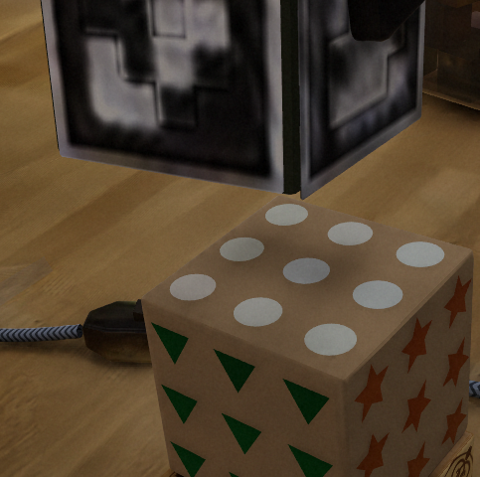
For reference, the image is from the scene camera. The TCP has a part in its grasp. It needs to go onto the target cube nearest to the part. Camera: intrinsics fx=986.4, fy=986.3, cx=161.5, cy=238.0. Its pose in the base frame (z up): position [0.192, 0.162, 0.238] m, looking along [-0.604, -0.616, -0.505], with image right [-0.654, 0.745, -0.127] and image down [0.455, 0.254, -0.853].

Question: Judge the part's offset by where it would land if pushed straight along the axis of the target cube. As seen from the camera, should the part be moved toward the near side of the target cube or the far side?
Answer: far
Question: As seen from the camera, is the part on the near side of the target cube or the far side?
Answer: near
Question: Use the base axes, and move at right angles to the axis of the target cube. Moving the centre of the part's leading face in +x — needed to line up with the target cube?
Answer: no
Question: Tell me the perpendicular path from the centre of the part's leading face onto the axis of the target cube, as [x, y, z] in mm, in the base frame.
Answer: [-10.7, 6.1, 0.0]
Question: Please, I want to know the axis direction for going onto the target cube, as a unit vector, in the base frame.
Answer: [0.00, 0.00, -1.00]
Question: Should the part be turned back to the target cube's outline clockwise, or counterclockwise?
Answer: clockwise
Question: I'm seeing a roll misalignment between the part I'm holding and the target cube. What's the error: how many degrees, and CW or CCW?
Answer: 6° CCW
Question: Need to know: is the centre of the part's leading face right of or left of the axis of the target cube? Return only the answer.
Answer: left
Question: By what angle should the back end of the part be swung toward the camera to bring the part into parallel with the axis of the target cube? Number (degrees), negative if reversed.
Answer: 7
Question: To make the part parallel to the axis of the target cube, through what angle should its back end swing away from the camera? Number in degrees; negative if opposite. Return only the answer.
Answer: -7
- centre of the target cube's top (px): (306, 268)
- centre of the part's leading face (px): (243, 139)
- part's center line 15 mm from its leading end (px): (241, 68)
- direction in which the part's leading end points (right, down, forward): [0.07, 0.91, 0.41]
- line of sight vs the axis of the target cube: 57°
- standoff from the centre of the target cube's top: 36.2 mm
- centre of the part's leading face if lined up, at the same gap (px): (297, 124)
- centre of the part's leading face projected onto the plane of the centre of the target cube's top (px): (257, 283)
